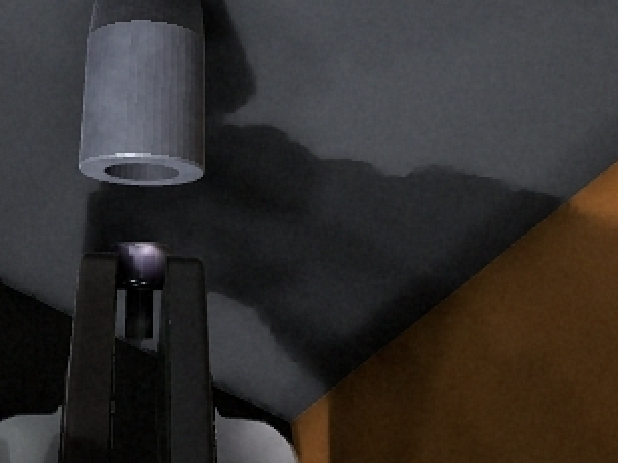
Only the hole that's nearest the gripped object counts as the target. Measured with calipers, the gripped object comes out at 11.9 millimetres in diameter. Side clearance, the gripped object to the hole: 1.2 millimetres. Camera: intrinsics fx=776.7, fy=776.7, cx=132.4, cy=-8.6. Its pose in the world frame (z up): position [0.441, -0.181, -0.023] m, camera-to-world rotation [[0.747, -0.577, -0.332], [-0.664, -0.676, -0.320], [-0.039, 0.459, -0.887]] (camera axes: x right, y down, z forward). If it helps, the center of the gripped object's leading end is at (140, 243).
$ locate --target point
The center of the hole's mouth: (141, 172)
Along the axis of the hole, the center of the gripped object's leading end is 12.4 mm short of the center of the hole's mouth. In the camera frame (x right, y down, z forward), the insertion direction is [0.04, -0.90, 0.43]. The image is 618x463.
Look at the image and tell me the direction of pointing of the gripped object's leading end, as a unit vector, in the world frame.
[0.43, 0.50, -0.75]
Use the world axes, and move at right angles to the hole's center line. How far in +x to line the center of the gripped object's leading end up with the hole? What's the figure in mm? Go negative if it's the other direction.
1.2
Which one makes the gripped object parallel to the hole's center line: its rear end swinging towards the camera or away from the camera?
Towards
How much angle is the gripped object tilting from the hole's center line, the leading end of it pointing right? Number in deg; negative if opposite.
-0.9
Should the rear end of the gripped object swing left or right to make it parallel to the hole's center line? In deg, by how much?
0.9 degrees left
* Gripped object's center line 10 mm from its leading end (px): (139, 301)
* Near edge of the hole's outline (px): (141, 163)
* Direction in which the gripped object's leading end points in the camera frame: [0.02, -0.93, 0.36]
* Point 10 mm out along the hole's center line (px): (139, 227)
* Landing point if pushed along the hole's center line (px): (142, 175)
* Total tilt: 4.5 degrees
